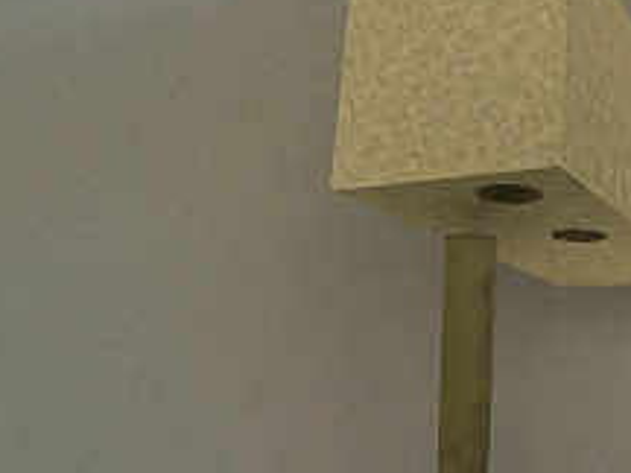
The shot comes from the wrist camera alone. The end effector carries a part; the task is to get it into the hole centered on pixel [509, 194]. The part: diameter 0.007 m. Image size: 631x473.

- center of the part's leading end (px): (471, 236)
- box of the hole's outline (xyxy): [475, 184, 543, 203]
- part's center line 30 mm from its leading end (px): (463, 457)
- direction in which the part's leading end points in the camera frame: [0.04, -0.99, -0.14]
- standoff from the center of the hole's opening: 3.4 mm
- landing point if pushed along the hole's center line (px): (472, 211)
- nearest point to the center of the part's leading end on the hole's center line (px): (507, 222)
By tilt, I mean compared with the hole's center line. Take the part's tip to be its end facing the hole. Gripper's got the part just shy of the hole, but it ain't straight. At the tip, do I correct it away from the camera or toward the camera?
Away
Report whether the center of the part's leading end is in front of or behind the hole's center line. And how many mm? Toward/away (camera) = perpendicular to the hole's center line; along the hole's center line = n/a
behind, 8.7 mm
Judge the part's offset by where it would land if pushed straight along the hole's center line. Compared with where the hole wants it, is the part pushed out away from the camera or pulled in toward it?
Pushed out
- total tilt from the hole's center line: 19°
